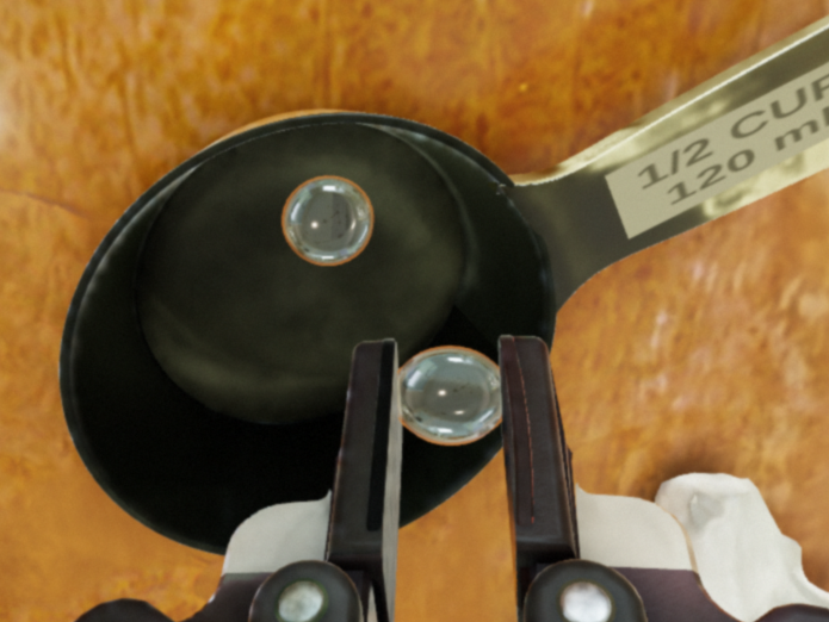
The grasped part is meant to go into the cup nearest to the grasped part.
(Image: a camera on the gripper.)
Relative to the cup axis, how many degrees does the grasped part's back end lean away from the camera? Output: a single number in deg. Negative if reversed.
13
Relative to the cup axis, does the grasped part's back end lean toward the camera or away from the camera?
Away
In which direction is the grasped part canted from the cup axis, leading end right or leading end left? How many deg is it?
15° right
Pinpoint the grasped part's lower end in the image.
[449, 379]
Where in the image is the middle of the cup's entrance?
[315, 361]
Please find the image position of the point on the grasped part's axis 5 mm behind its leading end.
[450, 403]
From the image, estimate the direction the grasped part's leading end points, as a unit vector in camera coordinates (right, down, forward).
[0.06, -0.63, 0.78]
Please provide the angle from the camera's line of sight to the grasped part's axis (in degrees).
45
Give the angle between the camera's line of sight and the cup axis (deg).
28
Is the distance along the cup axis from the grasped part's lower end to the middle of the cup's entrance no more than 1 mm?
No
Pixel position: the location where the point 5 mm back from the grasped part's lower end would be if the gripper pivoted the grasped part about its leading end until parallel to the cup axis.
[457, 395]
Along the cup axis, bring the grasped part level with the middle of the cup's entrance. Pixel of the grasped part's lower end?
[433, 343]
